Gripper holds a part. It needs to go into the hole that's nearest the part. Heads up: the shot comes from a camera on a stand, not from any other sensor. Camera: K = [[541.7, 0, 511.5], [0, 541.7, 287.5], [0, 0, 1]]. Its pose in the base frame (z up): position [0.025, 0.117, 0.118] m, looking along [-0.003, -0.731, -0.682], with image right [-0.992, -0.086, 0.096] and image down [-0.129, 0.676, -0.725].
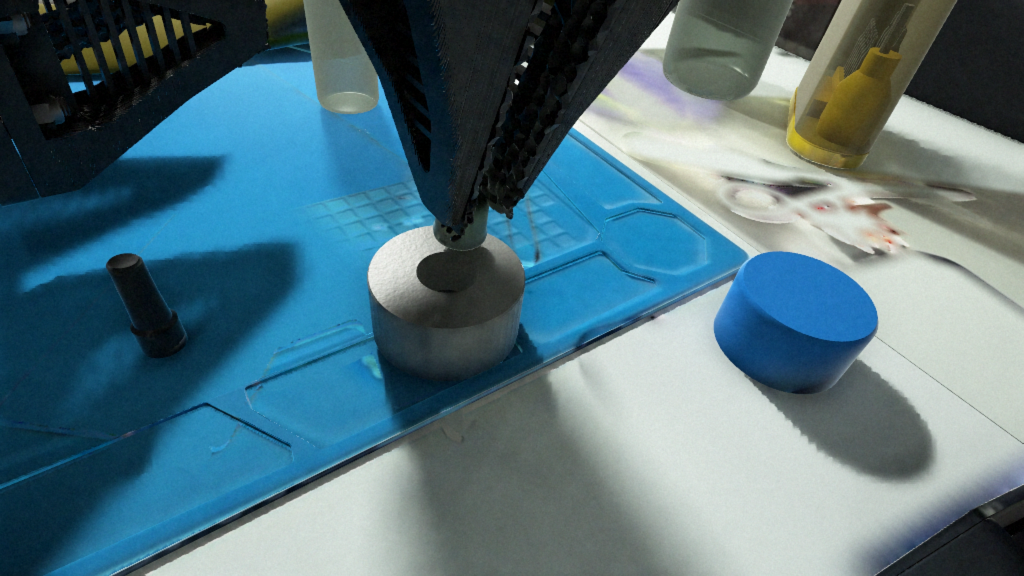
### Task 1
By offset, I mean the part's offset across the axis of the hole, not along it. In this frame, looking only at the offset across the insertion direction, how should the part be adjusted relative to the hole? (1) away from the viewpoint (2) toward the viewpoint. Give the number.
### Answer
2
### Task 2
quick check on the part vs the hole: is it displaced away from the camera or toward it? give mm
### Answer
away from the camera, 11.3 mm
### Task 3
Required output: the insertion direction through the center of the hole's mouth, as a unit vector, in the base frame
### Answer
[0.00, 0.00, -1.00]
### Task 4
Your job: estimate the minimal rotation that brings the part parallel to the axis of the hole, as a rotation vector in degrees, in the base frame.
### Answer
[4, 3, 0]
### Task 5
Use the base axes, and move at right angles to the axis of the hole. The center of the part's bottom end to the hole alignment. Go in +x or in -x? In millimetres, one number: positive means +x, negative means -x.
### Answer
+1.3
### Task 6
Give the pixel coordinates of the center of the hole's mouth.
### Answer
[447, 271]
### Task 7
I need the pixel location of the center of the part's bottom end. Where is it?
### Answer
[460, 232]
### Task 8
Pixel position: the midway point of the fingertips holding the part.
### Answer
[467, 211]
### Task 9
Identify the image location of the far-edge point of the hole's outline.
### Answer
[448, 251]
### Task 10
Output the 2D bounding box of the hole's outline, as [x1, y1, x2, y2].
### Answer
[416, 251, 478, 292]
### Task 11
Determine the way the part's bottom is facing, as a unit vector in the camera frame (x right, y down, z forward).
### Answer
[-0.15, 0.67, 0.73]
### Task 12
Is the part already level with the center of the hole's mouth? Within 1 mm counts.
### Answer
No
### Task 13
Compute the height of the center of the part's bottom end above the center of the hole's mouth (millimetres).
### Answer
4.6 mm
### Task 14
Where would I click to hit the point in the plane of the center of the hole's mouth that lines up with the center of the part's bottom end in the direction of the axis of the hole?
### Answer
[459, 245]
